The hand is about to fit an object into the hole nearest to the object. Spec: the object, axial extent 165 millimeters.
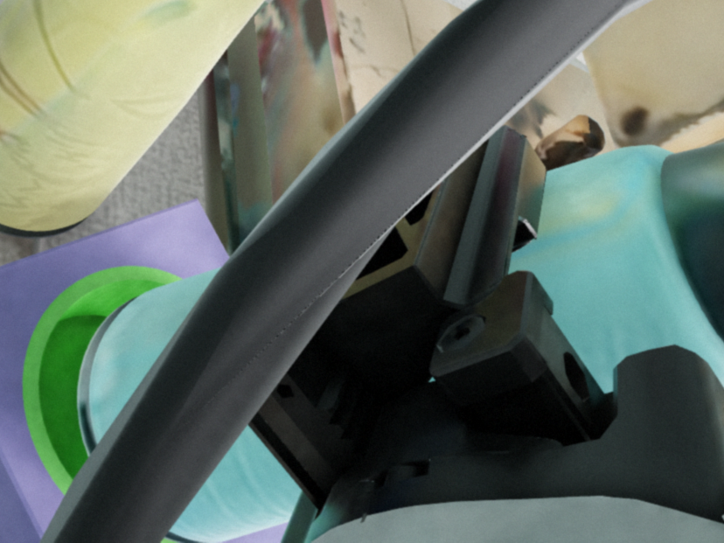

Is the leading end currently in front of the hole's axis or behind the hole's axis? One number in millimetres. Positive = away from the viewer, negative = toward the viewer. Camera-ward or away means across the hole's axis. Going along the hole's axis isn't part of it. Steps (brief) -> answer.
Leading end at (185, 411), hole at (159, 399)
Gap along the axis ≈ 4.1 mm
Pushed straight in, it lands at (178, 415)
Its miss has a component of 10.3 px away from the viewer
Scale that way ≈ 2.91 px/mm
Offset = 10.3 / 2.91 = 3.5 mm
=> 3.5
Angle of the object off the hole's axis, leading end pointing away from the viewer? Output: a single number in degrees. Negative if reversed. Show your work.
If it were straight, the object would be seen about 35° from end-on
It's seen about 38° from end-on
Its tail end leans 38 - 35 = 3° away from the viewer, so its leading end points toward the viewer
=> -3
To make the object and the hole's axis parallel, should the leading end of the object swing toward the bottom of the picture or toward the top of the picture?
down
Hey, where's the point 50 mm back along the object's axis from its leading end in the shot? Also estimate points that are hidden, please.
(305, 376)
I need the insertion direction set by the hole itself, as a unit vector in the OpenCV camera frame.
[-0.63, 0.43, 0.65]
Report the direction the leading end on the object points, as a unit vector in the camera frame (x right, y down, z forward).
[-0.70, 0.34, 0.63]
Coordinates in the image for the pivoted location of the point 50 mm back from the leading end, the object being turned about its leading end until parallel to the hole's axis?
(291, 360)
